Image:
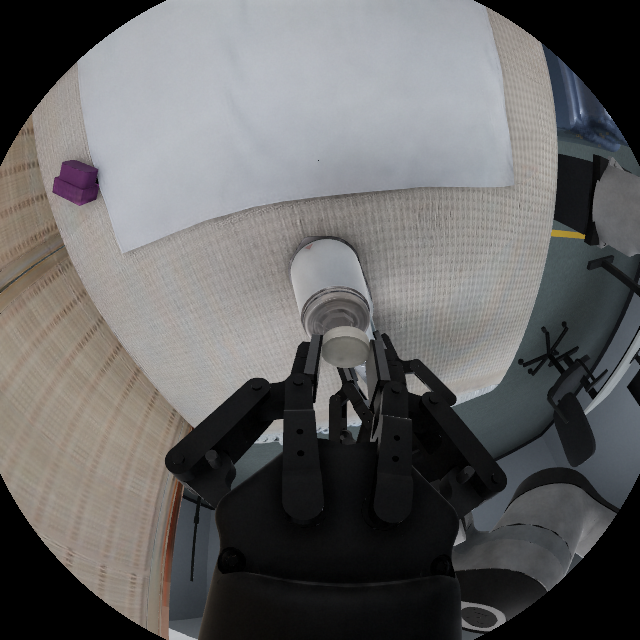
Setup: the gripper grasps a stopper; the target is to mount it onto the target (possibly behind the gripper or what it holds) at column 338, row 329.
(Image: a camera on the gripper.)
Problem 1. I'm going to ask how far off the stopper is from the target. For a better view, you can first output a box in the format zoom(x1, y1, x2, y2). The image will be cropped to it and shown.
zoom(290, 280, 390, 380)
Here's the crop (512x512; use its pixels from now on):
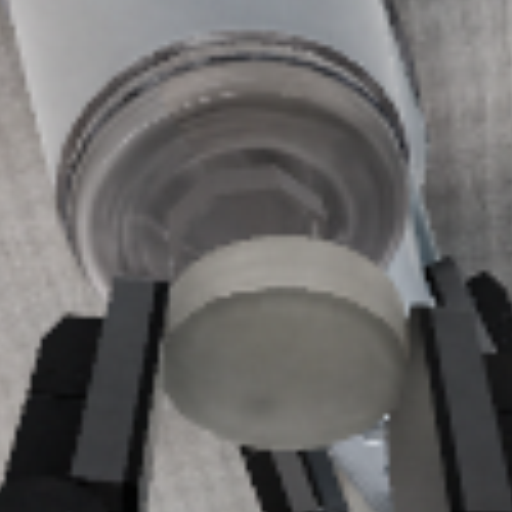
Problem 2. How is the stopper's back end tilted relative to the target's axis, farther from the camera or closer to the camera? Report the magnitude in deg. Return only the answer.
farther, 3.3 degrees
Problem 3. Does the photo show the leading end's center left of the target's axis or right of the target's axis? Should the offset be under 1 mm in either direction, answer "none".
right
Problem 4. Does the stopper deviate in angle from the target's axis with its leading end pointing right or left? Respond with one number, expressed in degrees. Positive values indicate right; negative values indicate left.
10.1
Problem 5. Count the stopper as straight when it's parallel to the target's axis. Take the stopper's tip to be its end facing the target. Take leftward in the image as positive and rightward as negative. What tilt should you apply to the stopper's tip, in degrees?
10.1°
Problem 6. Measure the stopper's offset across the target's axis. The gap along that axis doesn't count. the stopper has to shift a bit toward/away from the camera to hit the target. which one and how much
away, 11.1 mm
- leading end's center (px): (284, 325)
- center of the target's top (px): (249, 254)
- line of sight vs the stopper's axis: 46.9 degrees
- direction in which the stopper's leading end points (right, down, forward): [0.09, -0.66, 0.75]
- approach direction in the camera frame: [-0.07, -0.59, 0.81]
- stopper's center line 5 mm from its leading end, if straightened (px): (290, 353)
